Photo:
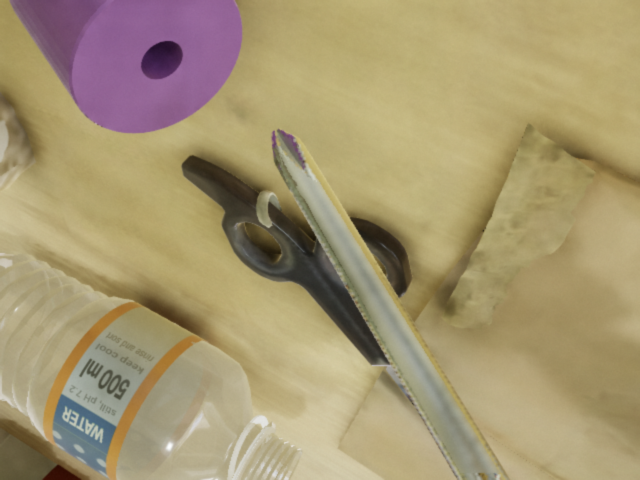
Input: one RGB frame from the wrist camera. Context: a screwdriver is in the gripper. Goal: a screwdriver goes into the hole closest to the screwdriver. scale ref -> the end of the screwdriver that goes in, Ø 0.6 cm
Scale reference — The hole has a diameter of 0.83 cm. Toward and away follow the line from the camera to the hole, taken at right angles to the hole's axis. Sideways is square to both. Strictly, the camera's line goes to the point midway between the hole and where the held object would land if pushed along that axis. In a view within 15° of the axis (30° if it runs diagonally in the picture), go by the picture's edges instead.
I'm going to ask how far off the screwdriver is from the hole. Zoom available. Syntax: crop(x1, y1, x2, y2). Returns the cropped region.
crop(20, 0, 410, 390)
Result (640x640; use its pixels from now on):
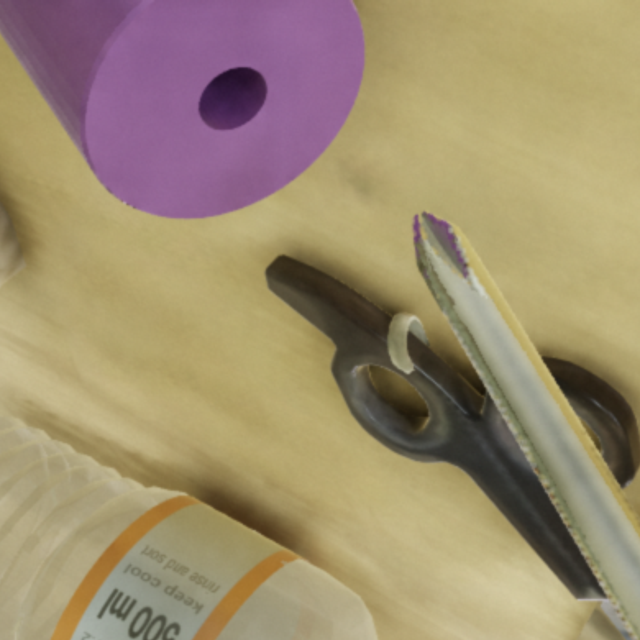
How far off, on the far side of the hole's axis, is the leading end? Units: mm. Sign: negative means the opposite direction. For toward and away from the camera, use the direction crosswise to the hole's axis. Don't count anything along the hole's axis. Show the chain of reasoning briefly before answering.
Leading end at (421, 218), hole at (233, 99)
Gap along the axis ≈ 25.3 mm
Pushed straight in, it lands at (302, 77)
Its miss has a component of 27.0 px further from the camera
Scale that way ≈ 6.49 px/mm
Offset = 27.0 / 6.49 = 4.2 mm
Final answer: 4.2
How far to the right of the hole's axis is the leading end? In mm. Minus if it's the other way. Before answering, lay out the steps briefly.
Leading end at (421, 218), hole at (233, 99)
Gap along the axis ≈ 25.3 mm
Pushed straight in, it lands at (302, 77)
Its miss has a component of 67.2 px to the right
Scale that way ≈ 8.93 px/mm
Offset = 67.2 / 8.93 = 7.5 mm
Final answer: 7.5
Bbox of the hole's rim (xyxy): [198, 67, 266, 130]
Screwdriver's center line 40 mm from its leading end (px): (610, 535)
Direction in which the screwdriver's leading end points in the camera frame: [-0.45, -0.77, 0.45]
